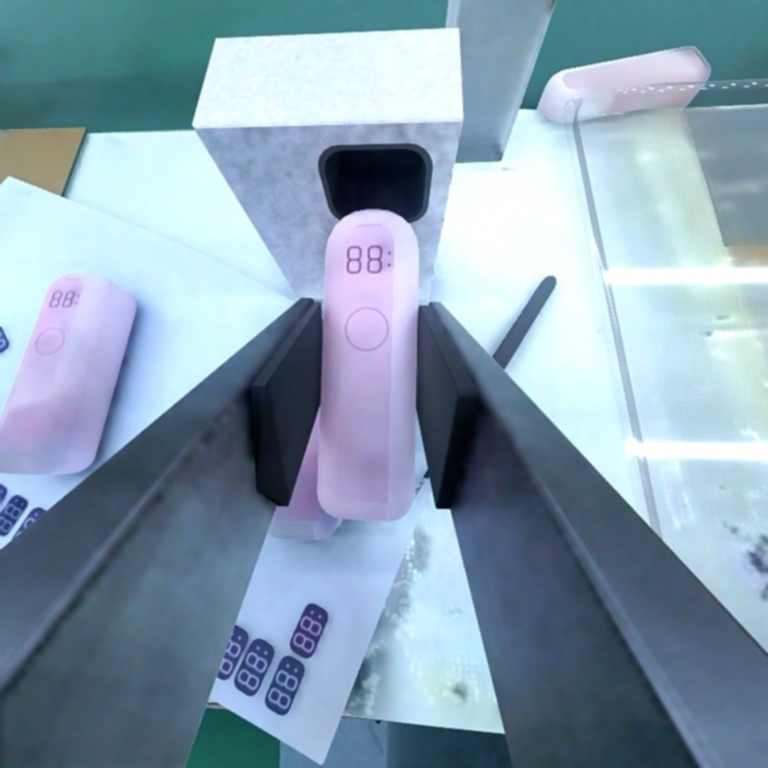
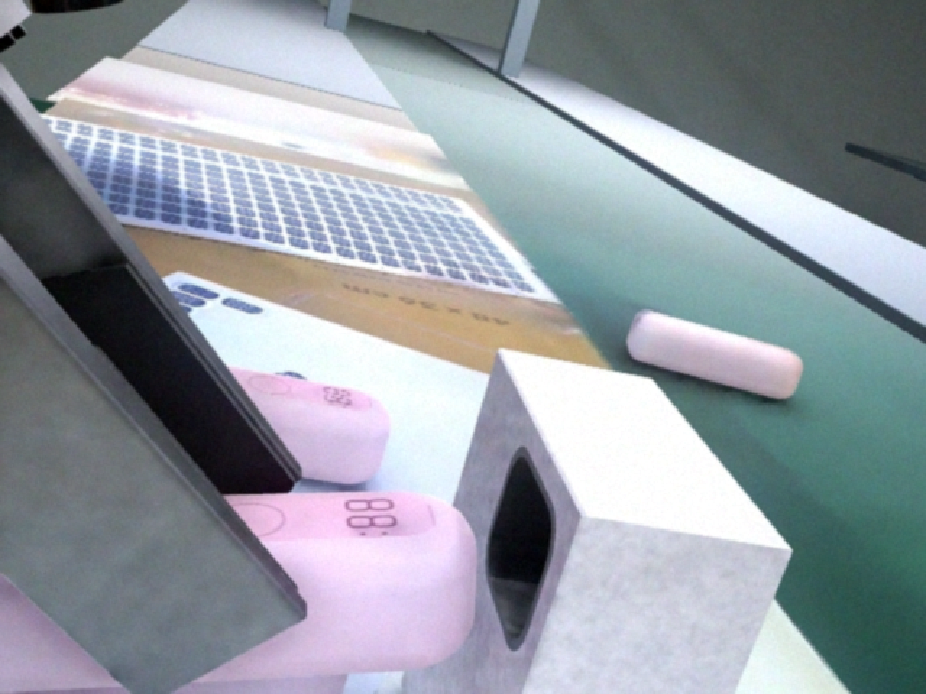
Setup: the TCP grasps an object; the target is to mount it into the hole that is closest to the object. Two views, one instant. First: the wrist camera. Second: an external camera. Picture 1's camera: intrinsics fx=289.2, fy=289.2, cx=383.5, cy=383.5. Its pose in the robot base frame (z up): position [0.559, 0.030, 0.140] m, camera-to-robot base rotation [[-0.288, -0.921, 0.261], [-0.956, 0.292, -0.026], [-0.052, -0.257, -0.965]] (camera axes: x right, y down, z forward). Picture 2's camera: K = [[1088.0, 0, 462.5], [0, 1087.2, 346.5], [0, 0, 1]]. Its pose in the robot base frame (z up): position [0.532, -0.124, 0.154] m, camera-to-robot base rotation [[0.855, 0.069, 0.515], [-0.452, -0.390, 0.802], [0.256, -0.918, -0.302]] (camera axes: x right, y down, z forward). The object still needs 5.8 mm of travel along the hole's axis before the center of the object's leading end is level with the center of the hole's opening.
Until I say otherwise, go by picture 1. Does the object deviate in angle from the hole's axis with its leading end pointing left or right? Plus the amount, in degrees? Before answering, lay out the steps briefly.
Leading end at [375, 223]
50 mm back along its center line: [371, 368]
If it were straight, that would be at [368, 361]
The difference has a component of 3.8 px right
At about 3.16 px/mm, that's 3.8 / 3.16 = 1.2 mm
Its tail end leans asin(1.2 / 50) = 1° that way, so its leading end points left
Final answer: 1° left
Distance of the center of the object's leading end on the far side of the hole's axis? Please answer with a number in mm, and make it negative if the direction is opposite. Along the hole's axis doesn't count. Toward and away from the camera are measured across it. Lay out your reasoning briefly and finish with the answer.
Picture 1: leading end at [375, 223], hole at [376, 189]
Picture 2: leading end at [473, 574], hole at [517, 544]
Let g be the gap along the axis, d the offset away from picture 1's camera, and s the offset to the right in picture 1
s ≈ 0.1 mm
In picture 1 it looks 9.6 mm out along the axis: 0.66 g + 0.75 d = 9.6
In picture 2 it looks 6.8 mm out along the axis: 0.95 g + 0.18 d - 0.25 s = 6.8
Solving: g = 5.7 mm, d = 7.8 mm
Final answer: 7.8
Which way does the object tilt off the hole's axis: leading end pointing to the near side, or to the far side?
near side
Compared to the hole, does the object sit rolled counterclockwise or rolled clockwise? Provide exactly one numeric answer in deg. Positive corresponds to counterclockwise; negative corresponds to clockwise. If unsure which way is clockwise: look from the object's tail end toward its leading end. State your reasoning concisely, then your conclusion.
Across its leading end, its midline runs from [354, 224] to [396, 222]
Matched to the hole, that would run from [354, 223] to [396, 223]
So it's rolled about 2° counterclockwise
Final answer: 2
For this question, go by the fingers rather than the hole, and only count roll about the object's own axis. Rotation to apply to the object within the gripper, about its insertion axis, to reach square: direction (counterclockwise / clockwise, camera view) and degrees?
clockwise, 7°
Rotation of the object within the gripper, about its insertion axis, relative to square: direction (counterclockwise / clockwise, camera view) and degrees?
counterclockwise, 7°
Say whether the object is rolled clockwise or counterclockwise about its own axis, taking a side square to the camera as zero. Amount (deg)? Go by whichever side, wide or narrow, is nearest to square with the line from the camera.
8° counterclockwise
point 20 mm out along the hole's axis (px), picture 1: [373, 241]
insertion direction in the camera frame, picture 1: [0.03, -0.97, 0.26]
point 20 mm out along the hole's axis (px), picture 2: [407, 526]
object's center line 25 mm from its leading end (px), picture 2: [332, 579]
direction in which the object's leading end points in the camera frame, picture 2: [0.99, -0.01, 0.16]
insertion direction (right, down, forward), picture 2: [0.95, 0.19, 0.23]
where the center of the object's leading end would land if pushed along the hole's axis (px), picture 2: [504, 578]
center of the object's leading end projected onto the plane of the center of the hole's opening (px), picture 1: [376, 209]
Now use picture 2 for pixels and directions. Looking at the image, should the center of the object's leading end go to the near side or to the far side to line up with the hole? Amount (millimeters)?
4.4 mm to the near side
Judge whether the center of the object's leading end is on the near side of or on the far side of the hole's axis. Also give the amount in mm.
4.4 mm to the far side
